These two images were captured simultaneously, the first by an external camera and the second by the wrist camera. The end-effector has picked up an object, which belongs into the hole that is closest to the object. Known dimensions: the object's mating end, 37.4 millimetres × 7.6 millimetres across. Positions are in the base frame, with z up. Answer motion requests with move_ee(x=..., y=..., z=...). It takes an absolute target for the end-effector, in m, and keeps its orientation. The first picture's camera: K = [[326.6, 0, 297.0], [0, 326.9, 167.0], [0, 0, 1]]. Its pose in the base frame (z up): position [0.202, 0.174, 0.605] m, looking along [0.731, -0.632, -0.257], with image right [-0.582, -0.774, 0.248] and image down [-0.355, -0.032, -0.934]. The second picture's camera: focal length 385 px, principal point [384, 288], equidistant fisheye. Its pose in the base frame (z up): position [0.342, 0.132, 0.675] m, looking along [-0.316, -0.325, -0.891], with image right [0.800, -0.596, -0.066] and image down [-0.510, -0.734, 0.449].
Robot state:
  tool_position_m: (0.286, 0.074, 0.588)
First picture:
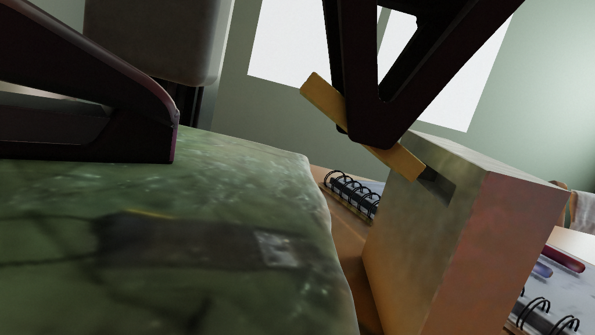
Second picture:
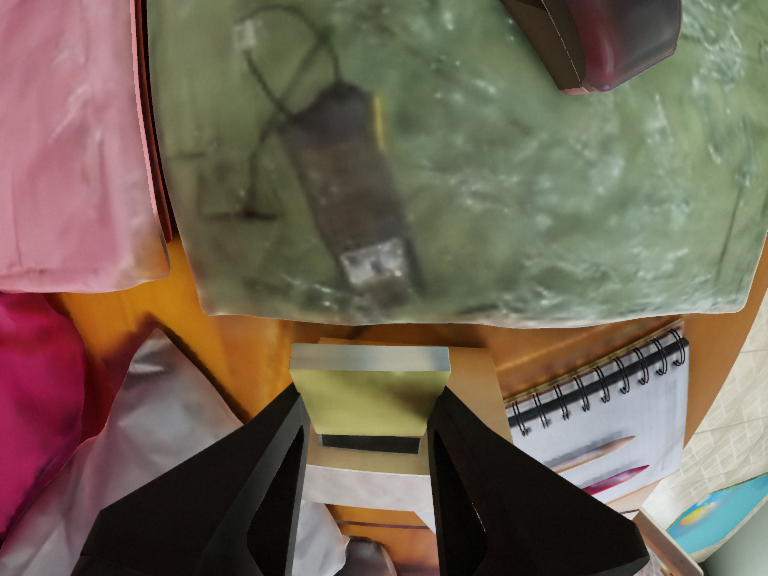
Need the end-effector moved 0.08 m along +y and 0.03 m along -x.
move_ee(x=0.256, y=0.154, z=0.588)
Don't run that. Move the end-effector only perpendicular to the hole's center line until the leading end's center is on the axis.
move_ee(x=0.286, y=0.074, z=0.585)
